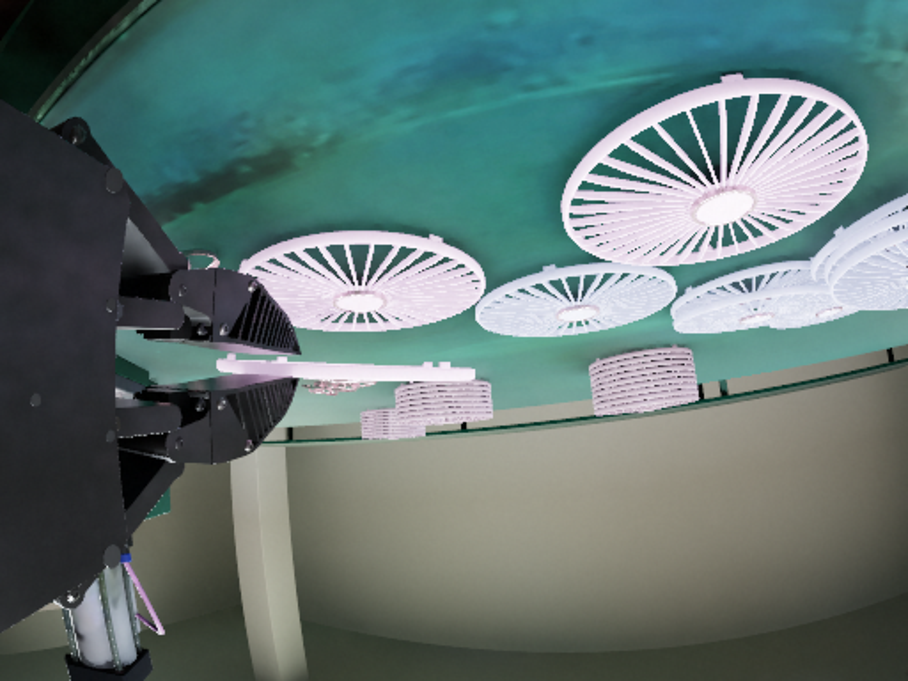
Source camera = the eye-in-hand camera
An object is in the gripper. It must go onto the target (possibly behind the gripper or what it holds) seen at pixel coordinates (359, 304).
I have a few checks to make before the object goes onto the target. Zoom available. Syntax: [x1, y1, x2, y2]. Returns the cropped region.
[220, 200, 540, 520]
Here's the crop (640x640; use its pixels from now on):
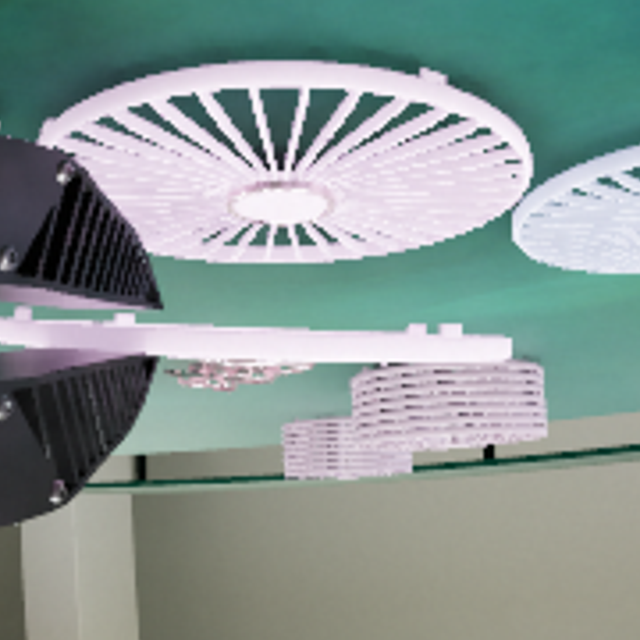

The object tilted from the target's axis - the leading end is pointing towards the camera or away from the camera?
Towards

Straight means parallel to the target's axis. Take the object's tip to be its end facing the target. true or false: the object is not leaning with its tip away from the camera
true

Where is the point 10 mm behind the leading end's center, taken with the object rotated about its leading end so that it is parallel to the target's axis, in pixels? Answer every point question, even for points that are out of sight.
(254, 354)

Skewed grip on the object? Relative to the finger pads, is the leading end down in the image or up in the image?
Up

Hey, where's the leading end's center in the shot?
(253, 318)

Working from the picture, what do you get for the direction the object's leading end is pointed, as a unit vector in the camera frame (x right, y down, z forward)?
[0.03, -1.00, 0.06]

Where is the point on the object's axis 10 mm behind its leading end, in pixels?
(252, 354)

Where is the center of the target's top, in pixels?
(280, 209)

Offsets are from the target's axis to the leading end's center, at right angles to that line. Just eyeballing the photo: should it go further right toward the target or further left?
It should go further right.

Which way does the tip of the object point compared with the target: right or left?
Right

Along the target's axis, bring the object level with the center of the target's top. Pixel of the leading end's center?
(252, 212)

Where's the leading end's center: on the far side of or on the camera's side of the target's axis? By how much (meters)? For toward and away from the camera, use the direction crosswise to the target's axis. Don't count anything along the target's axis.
Can't tell exactly from this view: somewhere between 0.0090 m to the camera's side and 0.0040 m to the far side. I'd look again from closer, or from another side.
